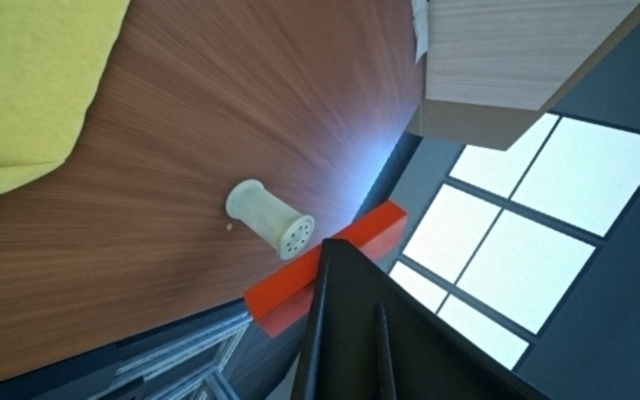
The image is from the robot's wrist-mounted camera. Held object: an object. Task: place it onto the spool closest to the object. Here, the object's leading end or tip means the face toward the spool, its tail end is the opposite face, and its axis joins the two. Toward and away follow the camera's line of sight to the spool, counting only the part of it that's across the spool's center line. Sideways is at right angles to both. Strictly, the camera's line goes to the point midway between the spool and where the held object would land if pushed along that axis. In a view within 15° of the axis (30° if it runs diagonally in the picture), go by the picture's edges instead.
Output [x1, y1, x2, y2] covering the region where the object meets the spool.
[230, 130, 460, 360]
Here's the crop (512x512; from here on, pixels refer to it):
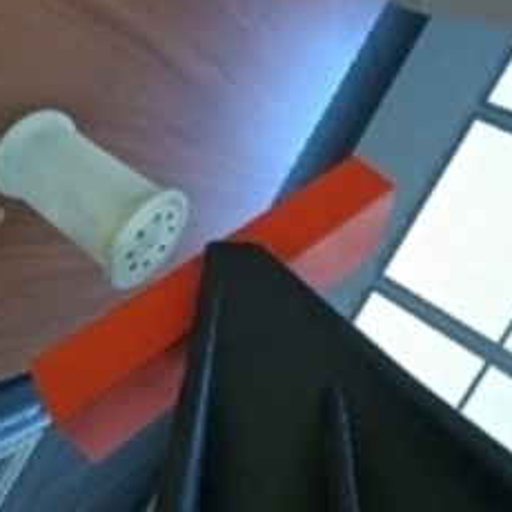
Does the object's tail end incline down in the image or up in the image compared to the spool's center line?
down
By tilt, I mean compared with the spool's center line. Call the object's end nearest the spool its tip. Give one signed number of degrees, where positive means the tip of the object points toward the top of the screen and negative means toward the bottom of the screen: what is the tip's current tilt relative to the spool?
13
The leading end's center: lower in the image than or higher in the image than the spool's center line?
higher
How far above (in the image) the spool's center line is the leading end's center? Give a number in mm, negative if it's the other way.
2.8
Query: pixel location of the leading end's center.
(218, 276)
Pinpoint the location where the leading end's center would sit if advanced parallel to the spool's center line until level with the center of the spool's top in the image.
(158, 232)
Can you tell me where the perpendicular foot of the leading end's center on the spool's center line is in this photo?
(212, 286)
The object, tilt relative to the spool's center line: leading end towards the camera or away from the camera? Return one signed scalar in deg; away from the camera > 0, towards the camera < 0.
10
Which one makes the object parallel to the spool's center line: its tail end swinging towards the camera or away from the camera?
away
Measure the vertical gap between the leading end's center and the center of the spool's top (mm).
19.8 mm
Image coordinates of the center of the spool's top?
(152, 241)
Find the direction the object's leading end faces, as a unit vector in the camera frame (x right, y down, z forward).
[-0.56, -0.55, 0.61]
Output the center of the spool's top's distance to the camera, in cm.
12.6 cm
